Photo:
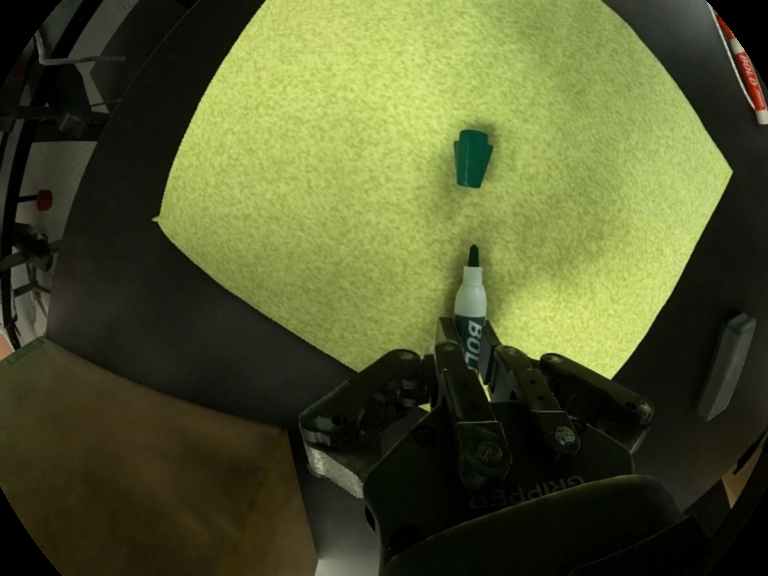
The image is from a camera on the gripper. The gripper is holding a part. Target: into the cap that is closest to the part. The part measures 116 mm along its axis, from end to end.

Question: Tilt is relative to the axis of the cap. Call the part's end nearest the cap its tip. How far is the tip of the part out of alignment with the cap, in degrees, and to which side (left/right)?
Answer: 7 degrees, left
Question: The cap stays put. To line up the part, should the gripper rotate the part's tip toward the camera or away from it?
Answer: Rotate the tip 11° toward the camera.
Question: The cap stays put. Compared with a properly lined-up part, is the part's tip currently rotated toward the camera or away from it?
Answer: The tip is rotated 11° away from the camera.
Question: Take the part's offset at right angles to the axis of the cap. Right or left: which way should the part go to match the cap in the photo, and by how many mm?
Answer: Left, 7.6 mm
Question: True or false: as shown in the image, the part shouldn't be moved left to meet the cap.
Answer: False
